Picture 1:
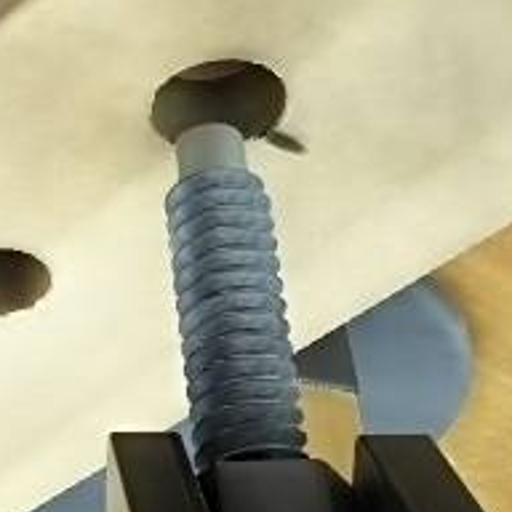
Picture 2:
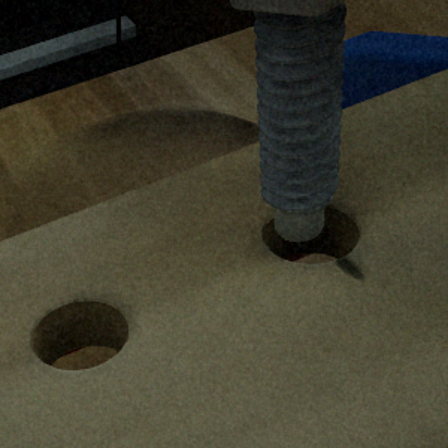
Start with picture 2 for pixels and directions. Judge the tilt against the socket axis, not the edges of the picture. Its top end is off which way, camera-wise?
Toward the camera.
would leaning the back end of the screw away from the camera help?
yes
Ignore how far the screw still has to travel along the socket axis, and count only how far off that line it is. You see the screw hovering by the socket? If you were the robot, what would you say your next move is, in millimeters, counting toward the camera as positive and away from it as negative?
-1.9 mm
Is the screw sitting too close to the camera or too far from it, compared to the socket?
Too close
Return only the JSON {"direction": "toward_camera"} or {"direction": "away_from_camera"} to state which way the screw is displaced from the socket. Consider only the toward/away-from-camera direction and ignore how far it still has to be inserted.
{"direction": "toward_camera"}
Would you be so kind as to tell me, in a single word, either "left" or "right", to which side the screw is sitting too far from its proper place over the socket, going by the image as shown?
left
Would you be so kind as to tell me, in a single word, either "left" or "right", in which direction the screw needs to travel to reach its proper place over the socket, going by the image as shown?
right
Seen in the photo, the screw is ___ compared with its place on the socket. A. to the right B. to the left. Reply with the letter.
B
